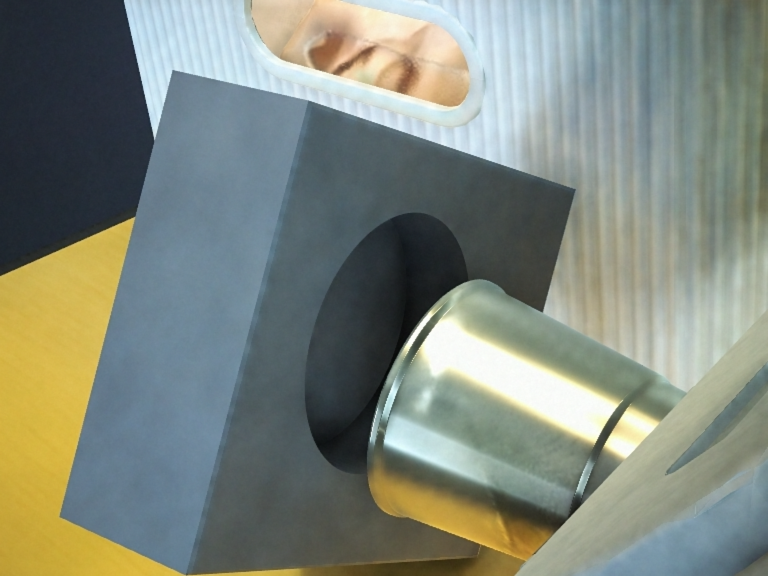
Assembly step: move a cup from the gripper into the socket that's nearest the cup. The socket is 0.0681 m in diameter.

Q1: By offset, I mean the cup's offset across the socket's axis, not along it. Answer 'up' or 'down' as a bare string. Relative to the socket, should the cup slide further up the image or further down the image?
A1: up
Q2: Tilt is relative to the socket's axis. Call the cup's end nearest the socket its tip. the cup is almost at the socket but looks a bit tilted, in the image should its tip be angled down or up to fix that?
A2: its tip should be angled down.
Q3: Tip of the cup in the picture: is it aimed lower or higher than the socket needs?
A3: higher
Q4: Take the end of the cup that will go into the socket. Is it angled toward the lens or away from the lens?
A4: Toward the lens
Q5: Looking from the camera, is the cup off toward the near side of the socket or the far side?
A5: Far side
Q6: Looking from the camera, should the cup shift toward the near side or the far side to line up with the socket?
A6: Near side
